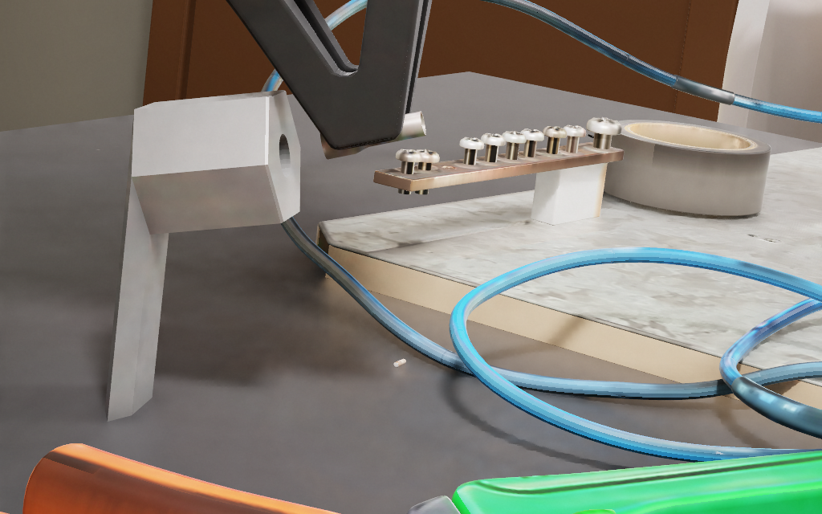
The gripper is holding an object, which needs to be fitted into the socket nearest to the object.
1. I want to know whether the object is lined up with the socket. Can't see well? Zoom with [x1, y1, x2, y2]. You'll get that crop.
[260, 30, 460, 230]
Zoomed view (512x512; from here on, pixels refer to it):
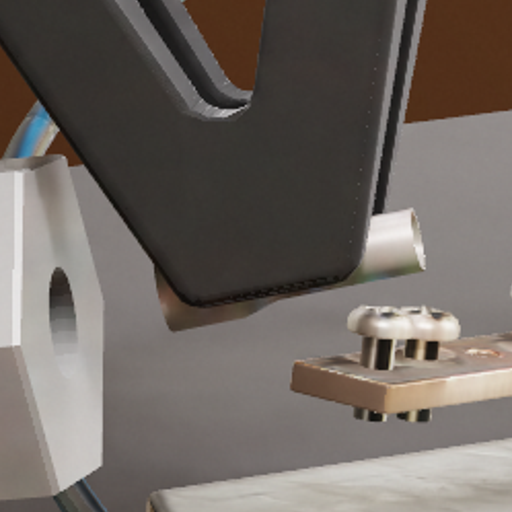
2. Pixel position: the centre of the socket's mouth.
(63, 322)
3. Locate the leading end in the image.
(164, 289)
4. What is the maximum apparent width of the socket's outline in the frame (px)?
112 px
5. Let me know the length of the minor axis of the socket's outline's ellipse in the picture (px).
27 px
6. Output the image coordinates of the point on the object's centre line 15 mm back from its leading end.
(347, 253)
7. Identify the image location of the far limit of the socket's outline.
(76, 321)
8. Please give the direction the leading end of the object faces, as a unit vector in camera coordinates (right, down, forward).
[-0.97, 0.18, 0.15]
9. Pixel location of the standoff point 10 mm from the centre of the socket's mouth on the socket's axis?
(185, 311)
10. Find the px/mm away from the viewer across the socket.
3.0
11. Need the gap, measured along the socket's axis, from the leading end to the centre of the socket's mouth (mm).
9 mm
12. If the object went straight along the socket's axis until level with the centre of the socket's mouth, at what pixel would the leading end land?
(60, 299)
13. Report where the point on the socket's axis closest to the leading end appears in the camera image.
(167, 313)
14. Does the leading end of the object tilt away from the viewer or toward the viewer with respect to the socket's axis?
Toward
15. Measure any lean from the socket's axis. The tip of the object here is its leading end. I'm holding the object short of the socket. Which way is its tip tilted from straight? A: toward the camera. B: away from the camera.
A
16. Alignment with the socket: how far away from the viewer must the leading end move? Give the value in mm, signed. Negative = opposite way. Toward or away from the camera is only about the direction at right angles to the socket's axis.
0
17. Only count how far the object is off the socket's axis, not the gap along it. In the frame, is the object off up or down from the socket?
up
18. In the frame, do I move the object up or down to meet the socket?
down
